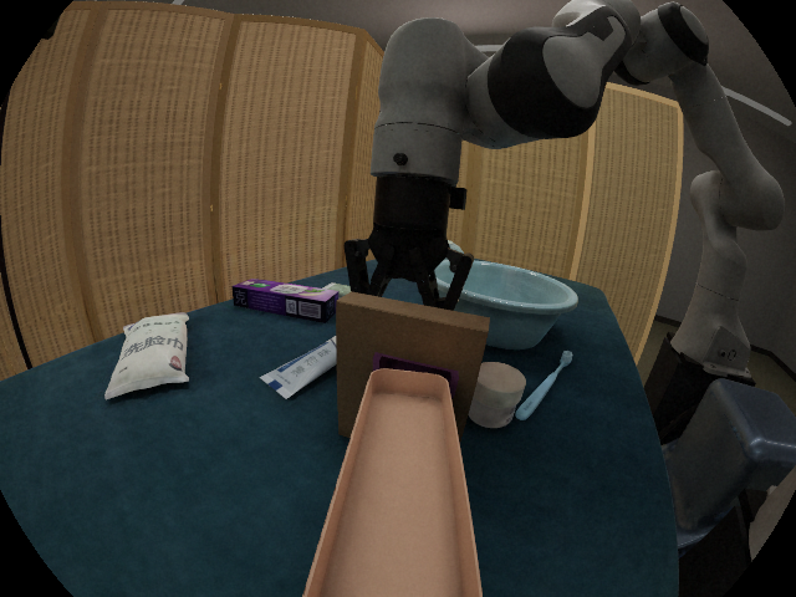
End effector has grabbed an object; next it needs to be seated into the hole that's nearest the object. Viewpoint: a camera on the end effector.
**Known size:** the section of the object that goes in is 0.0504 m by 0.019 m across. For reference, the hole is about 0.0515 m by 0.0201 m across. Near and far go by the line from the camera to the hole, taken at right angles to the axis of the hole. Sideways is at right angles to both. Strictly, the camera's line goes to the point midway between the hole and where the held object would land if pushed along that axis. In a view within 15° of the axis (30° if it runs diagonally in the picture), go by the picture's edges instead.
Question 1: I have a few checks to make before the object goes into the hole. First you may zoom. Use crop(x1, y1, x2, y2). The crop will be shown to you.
crop(130, 277, 450, 597)
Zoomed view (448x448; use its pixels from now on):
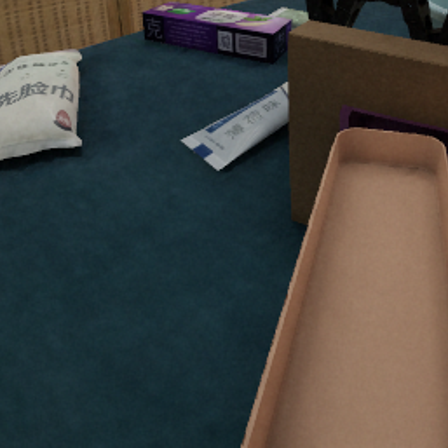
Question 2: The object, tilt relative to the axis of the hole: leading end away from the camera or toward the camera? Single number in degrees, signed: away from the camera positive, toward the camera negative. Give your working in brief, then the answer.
Leading end at [389, 147]
50 mm back along its center line: [385, 212]
If it were straight, that would be at [350, 215]
The difference has a component of 15.3 px toward the camera
At about 1.84 px/mm, that's 15.3 / 1.84 = 8.3 mm
Its back end leans asin(8.3 / 50) = 10° that way, so its leading end points away from the camera
Answer: 10
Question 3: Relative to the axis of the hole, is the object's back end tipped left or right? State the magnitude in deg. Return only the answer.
right, 12°
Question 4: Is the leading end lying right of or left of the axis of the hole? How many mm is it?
left, 1.2 mm
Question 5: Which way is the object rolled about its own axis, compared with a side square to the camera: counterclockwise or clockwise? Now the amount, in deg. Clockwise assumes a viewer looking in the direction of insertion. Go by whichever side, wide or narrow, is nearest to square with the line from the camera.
clockwise, 4°
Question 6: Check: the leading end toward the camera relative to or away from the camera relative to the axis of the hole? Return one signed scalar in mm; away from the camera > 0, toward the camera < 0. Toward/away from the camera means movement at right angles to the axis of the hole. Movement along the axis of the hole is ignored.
-2.0
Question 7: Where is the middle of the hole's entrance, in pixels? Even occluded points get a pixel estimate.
[396, 138]
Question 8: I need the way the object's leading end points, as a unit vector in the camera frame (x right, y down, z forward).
[0.06, -0.23, 0.97]
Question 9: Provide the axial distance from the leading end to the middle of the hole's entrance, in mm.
11.8 mm
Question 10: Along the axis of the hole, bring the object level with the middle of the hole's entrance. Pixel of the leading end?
[396, 134]
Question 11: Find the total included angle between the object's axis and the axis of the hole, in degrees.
16°
